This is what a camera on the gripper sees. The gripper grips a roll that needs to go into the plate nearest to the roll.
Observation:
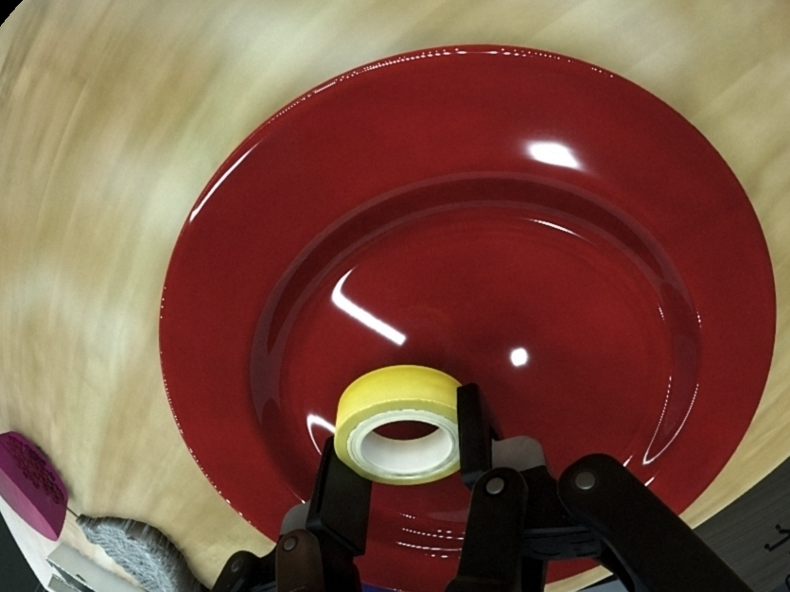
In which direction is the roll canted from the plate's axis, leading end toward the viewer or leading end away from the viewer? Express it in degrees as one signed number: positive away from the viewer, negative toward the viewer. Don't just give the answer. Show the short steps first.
Leading end at (405, 414)
10 mm back along its center line: (406, 437)
If it were straight, that would be at (402, 434)
The difference has a component of 4.3 px away from the viewer
At about 2.35 px/mm, that's 4.3 / 2.35 = 1.8 mm
Its tail end leans asin(1.8 / 10) = 10° that way, so its leading end points toward the viewer
Answer: -10

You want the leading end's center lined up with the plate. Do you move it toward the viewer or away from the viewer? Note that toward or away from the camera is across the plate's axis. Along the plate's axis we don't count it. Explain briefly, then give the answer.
Leading end at (405, 414), plate at (488, 441)
Gap along the axis ≈ 6.3 mm
Pushed straight in, it lands at (406, 403)
Its miss has a component of 42.0 px toward the viewer
Scale that way ≈ 2.09 px/mm
Offset = 42.0 / 2.09 = 20.1 mm
Answer: Away

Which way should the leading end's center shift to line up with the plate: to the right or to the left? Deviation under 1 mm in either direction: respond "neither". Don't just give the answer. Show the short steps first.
Leading end at (405, 414), plate at (488, 441)
Gap along the axis ≈ 6.3 mm
Pushed straight in, it lands at (406, 403)
Its miss has a component of 80.3 px to the left
Scale that way ≈ 2.75 px/mm
Offset = 80.3 / 2.75 = 29.2 mm
Answer: Right

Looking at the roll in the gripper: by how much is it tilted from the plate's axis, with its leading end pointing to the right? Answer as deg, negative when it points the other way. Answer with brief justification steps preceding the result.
Leading end at (405, 414)
10 mm back along its center line: (406, 437)
If it were straight, that would be at (402, 434)
The difference has a component of 2.5 px to the right
At about 3.14 px/mm, that's 2.5 / 3.14 = 0.8 mm
Its tail end leans asin(0.8 / 10) = 5° that way, so its leading end points to the left
Answer: -5
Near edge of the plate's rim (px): (488, 149)
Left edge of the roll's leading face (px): (339, 420)
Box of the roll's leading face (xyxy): [337, 364, 471, 452]
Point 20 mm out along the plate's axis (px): (494, 480)
